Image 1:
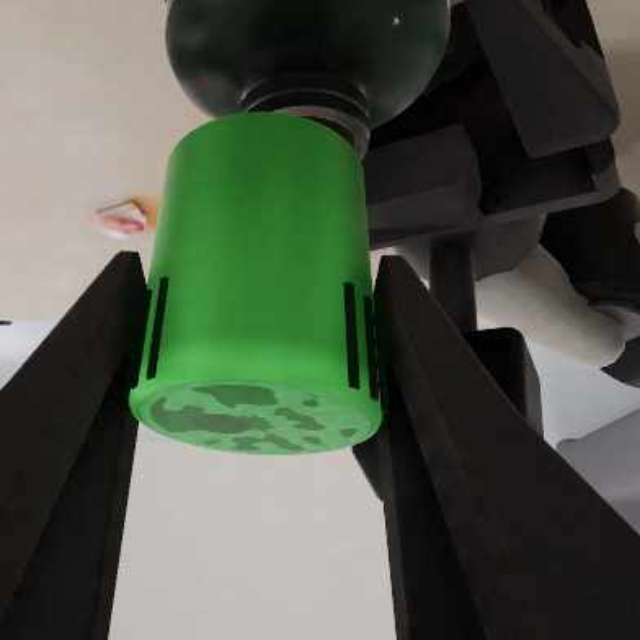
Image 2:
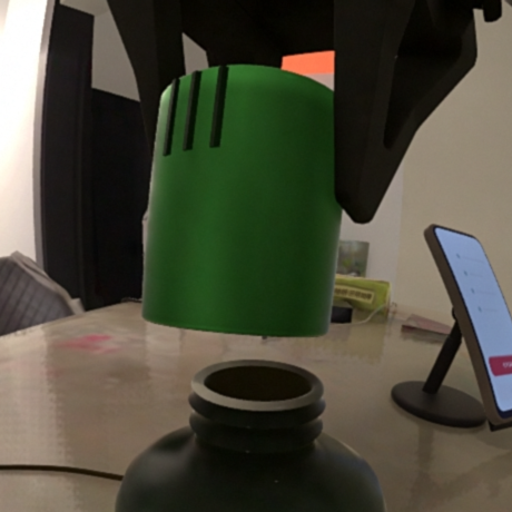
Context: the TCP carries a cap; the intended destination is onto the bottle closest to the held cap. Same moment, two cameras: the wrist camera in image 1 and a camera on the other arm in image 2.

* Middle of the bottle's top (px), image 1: (302, 151)
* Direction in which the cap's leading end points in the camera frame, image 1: [0.08, -0.82, 0.56]
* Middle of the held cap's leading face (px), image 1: (262, 181)
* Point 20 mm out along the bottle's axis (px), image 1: (302, 241)
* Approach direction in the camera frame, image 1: [0.07, -0.88, 0.46]
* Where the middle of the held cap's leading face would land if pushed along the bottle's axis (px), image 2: (234, 365)
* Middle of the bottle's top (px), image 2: (258, 377)
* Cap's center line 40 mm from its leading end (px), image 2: (253, 128)
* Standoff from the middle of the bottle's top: 9.2 mm
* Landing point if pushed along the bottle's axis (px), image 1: (264, 141)

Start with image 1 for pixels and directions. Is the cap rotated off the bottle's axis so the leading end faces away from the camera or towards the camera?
Away

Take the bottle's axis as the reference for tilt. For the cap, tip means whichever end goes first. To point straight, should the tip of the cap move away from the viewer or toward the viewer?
toward
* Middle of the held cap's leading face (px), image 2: (235, 321)
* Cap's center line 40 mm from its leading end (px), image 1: (254, 388)
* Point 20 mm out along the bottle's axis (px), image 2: (263, 271)

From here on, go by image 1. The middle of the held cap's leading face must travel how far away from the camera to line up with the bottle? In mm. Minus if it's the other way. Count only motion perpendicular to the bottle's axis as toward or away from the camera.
3.3

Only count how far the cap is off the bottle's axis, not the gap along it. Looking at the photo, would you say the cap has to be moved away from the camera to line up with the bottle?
Yes

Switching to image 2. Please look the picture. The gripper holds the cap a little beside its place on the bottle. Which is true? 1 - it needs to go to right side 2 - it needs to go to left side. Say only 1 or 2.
1

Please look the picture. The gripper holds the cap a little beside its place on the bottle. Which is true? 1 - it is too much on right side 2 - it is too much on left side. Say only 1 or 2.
2

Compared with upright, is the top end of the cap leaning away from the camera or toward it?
away

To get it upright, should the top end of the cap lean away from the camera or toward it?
toward

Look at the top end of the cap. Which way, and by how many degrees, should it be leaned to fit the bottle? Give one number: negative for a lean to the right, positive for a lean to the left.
+3°
